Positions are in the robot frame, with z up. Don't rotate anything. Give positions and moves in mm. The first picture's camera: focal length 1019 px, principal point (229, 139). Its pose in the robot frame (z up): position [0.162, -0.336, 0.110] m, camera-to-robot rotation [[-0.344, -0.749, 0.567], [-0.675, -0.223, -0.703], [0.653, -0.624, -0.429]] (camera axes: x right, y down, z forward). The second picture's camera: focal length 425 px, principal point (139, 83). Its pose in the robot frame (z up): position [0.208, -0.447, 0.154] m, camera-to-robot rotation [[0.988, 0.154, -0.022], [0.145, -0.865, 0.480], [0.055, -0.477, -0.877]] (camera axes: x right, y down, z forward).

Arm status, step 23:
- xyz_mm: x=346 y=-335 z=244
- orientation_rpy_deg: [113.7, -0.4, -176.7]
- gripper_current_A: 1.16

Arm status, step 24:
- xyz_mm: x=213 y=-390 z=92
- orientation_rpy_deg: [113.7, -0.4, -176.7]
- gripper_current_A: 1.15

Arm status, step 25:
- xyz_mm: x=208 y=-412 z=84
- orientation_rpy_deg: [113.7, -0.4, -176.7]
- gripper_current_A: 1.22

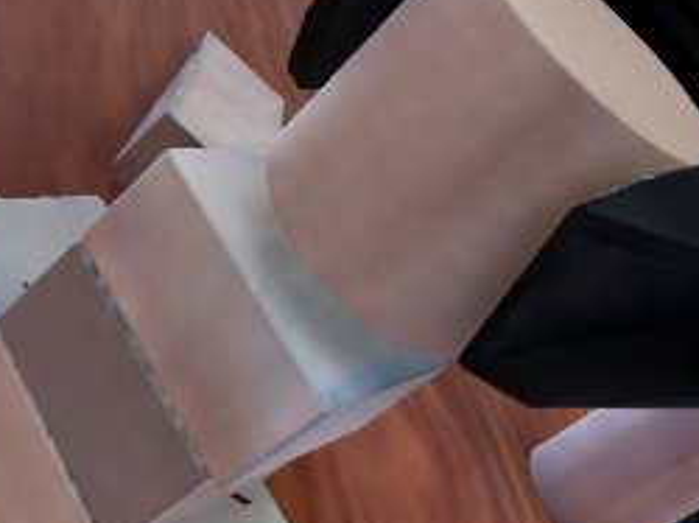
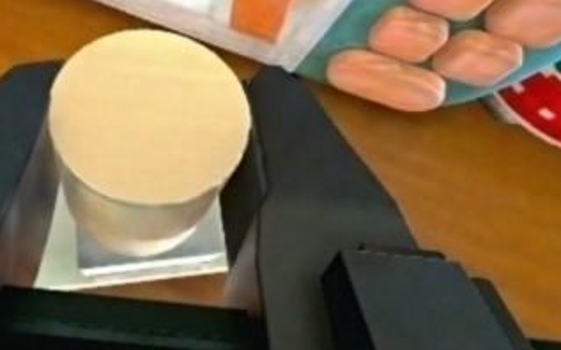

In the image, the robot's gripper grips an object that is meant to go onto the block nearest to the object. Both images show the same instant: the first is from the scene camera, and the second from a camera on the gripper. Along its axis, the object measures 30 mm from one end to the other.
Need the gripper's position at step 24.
x=213 y=-390 z=92

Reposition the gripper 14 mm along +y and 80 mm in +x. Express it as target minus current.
x=80 y=14 z=0

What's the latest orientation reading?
[113.7, -0.4, -176.7]

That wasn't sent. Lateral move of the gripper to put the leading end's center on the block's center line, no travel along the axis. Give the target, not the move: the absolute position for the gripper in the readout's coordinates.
x=210 y=-412 z=84
